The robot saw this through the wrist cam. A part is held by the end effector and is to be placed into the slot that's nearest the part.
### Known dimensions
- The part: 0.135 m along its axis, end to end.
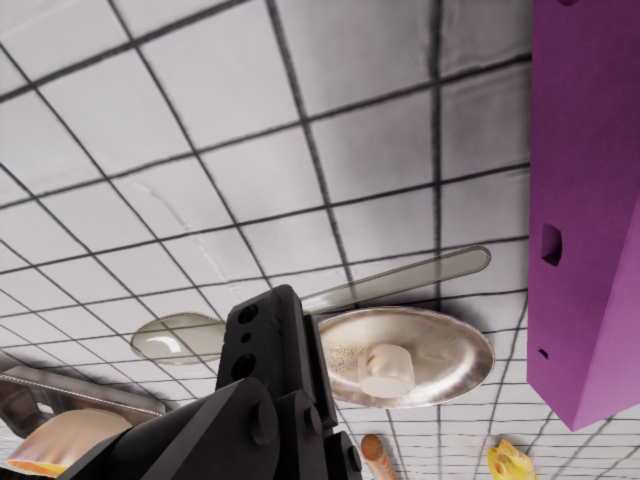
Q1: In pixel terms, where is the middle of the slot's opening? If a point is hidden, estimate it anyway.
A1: (551, 246)

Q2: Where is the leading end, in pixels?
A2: (491, 255)

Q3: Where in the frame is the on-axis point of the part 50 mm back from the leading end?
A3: (329, 299)

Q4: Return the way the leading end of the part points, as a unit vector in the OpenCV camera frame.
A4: [0.91, -0.31, -0.27]

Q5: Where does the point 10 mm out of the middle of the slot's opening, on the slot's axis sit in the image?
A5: (517, 262)

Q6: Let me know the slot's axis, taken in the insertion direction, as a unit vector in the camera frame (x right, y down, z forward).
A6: [0.89, -0.45, -0.06]

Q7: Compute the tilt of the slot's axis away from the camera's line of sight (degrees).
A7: 58.2 deg

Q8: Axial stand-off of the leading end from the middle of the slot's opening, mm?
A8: 15.1 mm

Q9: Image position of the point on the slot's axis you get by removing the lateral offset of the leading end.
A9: (500, 270)

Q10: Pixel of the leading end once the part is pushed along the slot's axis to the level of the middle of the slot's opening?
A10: (541, 231)

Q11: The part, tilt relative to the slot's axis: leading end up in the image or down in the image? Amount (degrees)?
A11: Down, 11.5 deg

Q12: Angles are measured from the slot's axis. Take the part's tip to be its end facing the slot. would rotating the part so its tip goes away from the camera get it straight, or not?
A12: yes

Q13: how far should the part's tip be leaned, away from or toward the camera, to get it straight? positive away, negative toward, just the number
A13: +9.3°
